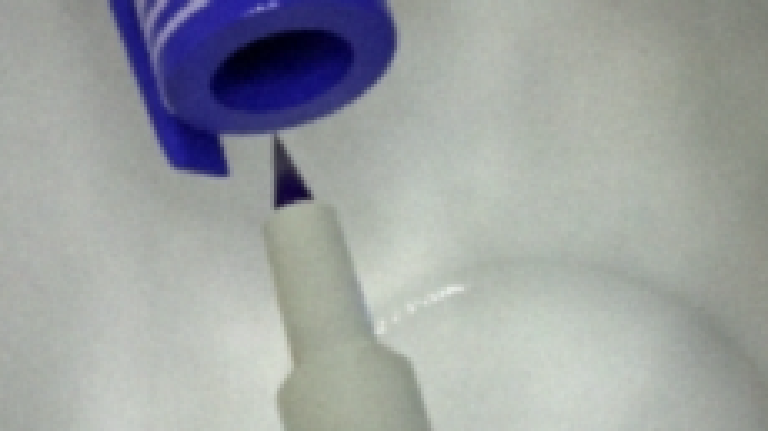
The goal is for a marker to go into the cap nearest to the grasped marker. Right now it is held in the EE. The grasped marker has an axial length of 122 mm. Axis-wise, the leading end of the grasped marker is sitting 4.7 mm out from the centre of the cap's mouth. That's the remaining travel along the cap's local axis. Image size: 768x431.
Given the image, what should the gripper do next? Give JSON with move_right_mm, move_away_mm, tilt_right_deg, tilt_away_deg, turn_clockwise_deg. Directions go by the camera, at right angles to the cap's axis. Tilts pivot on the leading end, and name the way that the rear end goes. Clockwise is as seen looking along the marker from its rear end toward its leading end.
{"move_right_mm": 1.9, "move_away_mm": 1.9, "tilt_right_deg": 1, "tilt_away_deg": 6, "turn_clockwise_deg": 0}
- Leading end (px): (272, 126)
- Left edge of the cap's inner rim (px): (211, 93)
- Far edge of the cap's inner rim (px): (292, 106)
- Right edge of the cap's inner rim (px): (353, 51)
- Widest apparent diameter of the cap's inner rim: 147 px
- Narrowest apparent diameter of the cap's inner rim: 74 px
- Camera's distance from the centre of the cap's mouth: 13.3 cm
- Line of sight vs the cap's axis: 62 degrees
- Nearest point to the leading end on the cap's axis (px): (300, 130)
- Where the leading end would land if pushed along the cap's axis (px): (254, 67)
